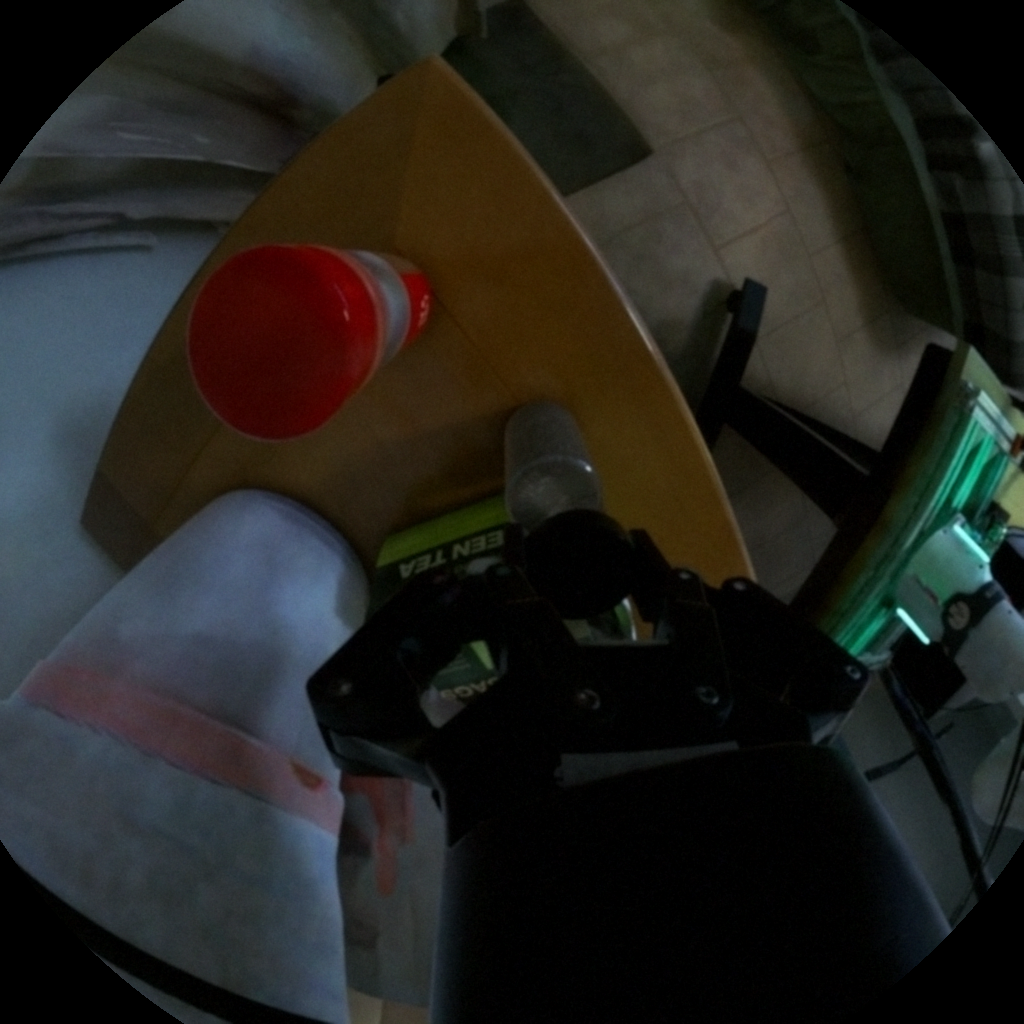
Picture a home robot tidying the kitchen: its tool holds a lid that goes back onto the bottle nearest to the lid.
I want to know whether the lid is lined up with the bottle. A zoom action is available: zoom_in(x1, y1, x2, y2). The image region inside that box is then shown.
zoom_in(450, 410, 680, 640)
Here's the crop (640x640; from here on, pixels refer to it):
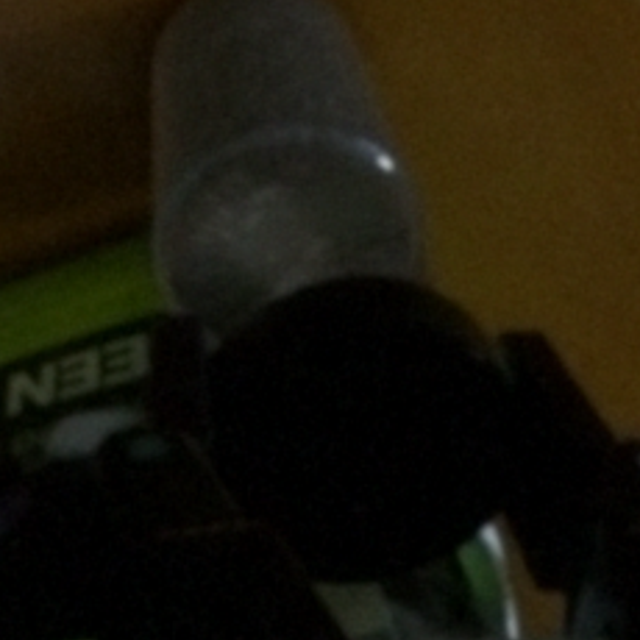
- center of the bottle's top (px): [294, 260]
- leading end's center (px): [352, 414]
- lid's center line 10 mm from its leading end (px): [361, 457]
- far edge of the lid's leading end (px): [374, 529]
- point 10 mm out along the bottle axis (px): [301, 296]
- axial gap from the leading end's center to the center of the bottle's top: 25 mm
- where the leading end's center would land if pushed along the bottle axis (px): [330, 316]
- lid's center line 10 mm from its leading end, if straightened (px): [362, 460]
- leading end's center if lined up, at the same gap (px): [313, 355]

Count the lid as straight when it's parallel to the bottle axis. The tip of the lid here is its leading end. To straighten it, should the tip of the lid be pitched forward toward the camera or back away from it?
The tip should be pitched forward toward the camera.

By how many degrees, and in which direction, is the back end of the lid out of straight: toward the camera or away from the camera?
4°, toward the camera

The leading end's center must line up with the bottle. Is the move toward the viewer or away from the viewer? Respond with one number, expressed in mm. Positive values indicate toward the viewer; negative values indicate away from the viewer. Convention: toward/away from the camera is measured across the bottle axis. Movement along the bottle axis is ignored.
12

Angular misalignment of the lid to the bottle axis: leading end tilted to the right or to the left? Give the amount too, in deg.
0°

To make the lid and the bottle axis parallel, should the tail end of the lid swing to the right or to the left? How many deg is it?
0°
